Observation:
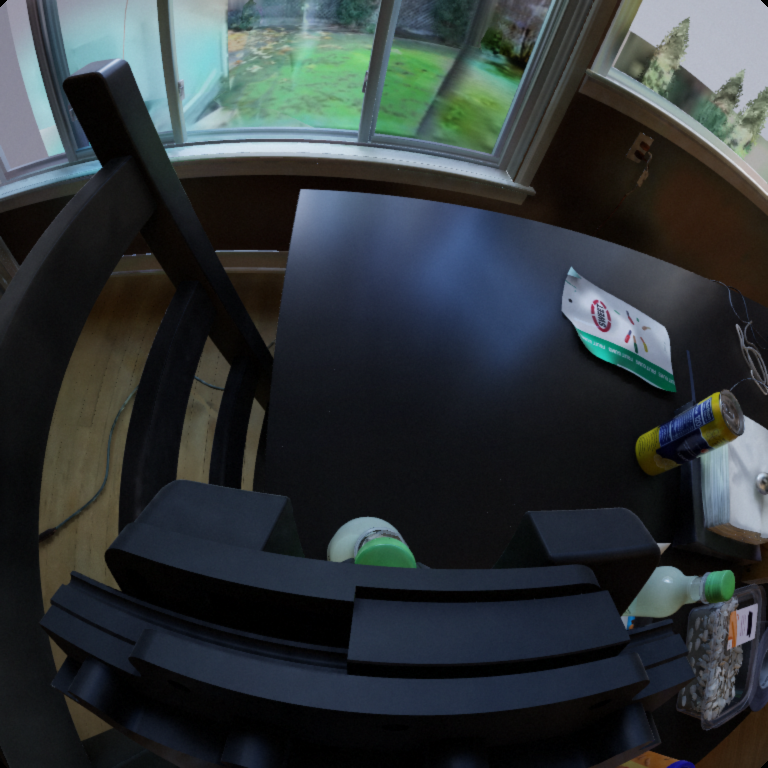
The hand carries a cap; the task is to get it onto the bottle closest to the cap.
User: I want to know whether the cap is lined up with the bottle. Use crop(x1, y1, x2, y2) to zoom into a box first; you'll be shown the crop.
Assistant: crop(300, 490, 440, 630)
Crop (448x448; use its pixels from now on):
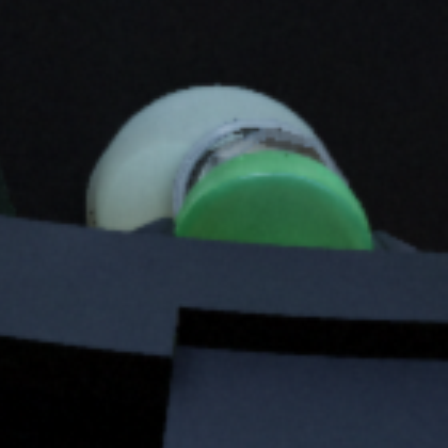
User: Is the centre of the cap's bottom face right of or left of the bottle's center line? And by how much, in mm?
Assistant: left, 2.6 mm
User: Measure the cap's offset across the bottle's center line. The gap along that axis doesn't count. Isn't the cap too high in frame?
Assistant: No
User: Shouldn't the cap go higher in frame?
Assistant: Yes
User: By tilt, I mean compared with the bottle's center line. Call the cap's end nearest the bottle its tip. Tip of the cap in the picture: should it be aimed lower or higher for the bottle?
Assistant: lower
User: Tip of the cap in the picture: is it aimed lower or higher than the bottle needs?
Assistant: higher
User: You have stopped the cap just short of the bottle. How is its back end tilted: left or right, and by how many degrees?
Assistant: Left, 9°
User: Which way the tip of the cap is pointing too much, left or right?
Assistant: It points too much to the right.
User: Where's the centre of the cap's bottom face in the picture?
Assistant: [270, 242]
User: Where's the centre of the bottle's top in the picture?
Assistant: [279, 197]
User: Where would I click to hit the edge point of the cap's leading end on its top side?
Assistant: [270, 150]
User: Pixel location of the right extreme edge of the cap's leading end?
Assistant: [367, 244]
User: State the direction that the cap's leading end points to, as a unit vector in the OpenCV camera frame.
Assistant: [-0.01, 0.29, 0.96]
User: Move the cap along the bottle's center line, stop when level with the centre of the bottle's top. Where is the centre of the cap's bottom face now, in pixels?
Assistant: [260, 241]
